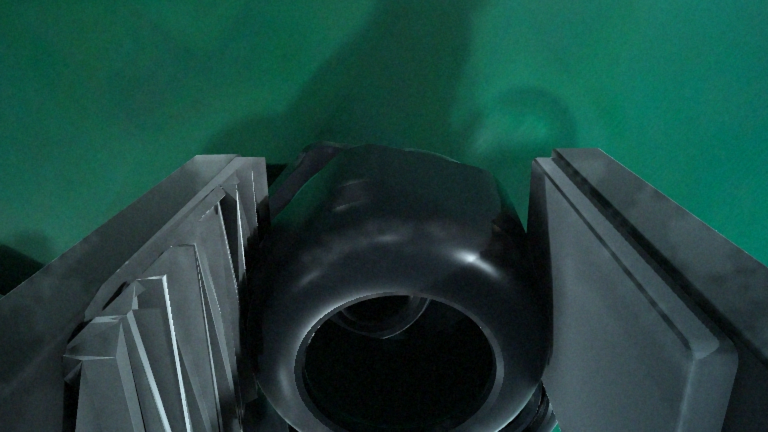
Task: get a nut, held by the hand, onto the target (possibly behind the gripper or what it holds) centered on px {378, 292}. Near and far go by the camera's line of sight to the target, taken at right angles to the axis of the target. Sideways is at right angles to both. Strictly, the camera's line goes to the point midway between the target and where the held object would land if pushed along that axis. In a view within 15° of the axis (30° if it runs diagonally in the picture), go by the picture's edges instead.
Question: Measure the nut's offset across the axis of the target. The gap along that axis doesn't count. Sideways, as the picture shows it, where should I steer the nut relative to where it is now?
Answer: Further left
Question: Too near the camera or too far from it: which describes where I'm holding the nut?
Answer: Too near the camera.
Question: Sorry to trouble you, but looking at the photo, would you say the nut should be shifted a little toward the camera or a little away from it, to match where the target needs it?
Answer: away
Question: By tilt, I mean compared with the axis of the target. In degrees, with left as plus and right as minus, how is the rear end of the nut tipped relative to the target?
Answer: +16.6°
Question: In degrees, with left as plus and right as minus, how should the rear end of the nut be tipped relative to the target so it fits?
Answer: -16.6°
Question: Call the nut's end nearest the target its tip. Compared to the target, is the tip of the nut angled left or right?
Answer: Right.
